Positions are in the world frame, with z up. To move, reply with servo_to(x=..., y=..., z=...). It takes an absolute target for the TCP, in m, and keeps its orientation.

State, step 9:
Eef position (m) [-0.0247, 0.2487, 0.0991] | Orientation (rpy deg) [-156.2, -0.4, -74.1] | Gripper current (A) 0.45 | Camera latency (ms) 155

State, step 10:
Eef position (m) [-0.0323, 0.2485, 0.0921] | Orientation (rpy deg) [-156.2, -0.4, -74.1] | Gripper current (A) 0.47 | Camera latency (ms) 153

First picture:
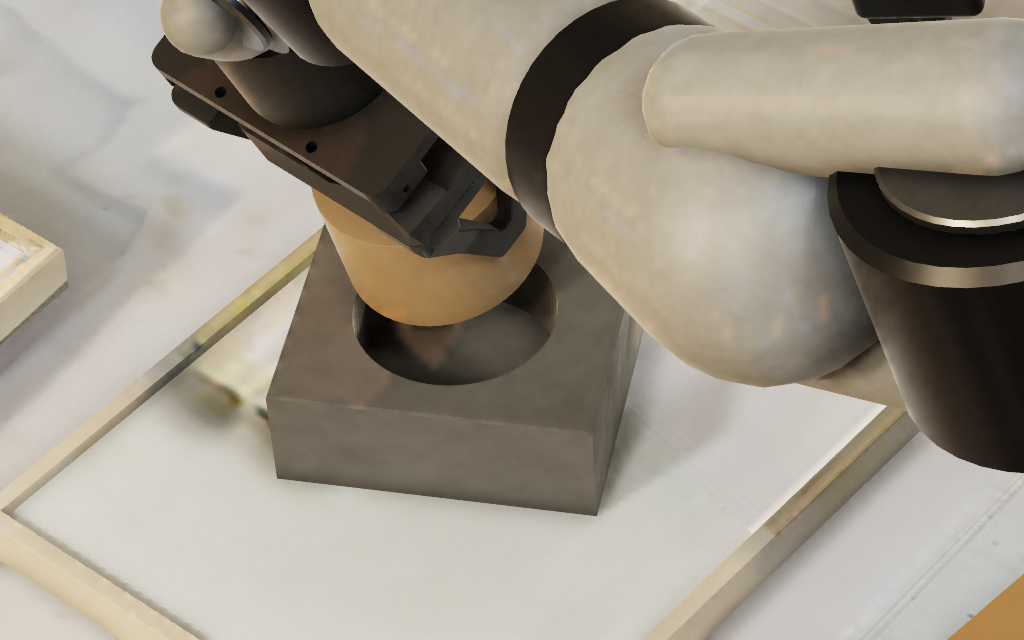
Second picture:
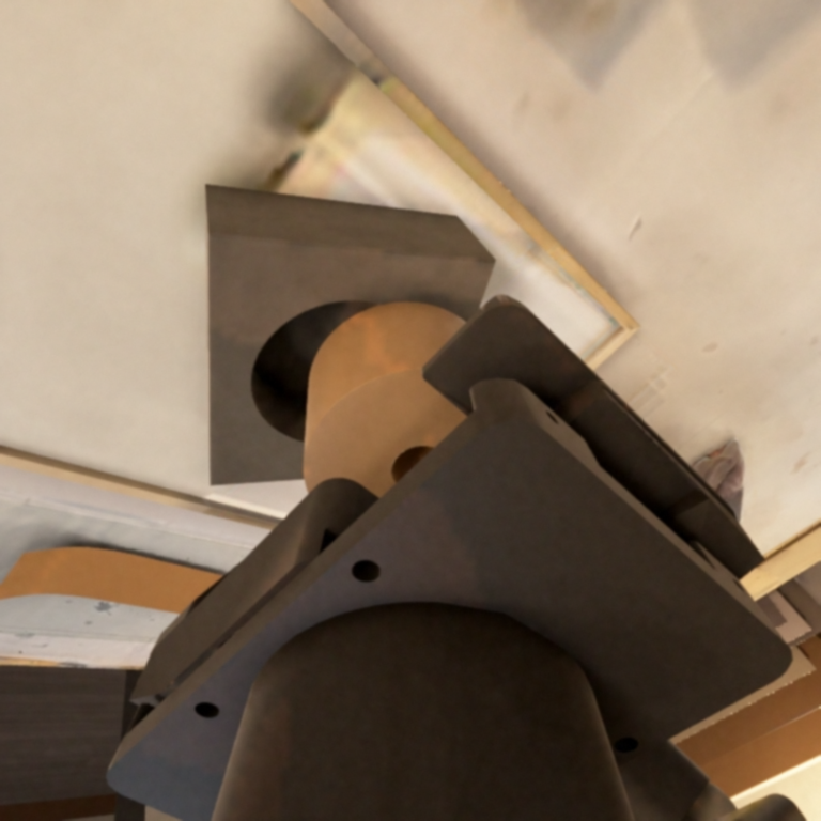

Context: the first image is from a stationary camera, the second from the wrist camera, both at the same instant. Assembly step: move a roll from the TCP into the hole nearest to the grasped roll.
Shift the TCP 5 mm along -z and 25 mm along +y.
servo_to(x=-0.0323, y=0.2735, z=0.0871)
